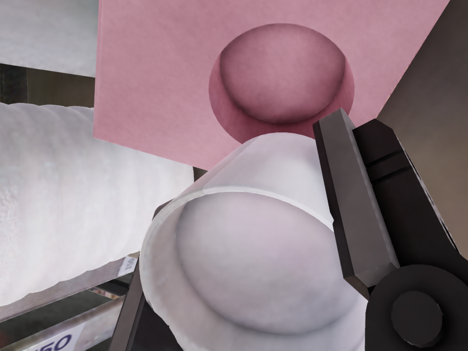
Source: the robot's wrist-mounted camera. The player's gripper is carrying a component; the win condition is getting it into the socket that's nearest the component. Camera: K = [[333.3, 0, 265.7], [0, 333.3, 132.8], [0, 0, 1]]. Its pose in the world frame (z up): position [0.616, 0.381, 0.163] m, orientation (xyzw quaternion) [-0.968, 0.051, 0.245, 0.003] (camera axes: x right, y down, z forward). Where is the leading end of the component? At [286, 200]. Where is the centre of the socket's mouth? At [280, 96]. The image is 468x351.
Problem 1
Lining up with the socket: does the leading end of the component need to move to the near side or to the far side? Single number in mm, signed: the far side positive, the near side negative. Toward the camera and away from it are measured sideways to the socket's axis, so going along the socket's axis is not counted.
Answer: -15.3

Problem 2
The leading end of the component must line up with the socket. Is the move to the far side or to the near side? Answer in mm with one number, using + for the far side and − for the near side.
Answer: -15.3

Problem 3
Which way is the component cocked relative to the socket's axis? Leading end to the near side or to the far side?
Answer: far side

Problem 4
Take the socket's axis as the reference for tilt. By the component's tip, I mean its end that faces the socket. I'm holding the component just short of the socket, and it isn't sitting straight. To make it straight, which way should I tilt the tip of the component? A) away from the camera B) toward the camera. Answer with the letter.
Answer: B

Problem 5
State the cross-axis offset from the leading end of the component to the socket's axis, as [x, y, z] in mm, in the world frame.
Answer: [3.0, 12.6, 8.4]

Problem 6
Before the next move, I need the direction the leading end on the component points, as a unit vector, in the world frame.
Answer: [-0.20, 0.31, -0.93]

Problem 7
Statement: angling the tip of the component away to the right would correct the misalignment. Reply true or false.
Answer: false

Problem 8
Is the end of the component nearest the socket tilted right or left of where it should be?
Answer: right

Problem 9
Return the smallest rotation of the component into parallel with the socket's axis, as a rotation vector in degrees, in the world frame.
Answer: [18, 7, -2]
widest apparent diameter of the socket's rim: 146 px
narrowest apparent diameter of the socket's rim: 131 px
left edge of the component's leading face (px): [217, 191]
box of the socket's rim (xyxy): [208, 23, 354, 154]
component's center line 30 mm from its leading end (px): [258, 277]
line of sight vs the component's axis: 30.9°
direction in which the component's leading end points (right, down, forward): [0.24, -0.30, 0.92]
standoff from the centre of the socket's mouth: 31.4 mm
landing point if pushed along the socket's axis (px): [286, 135]
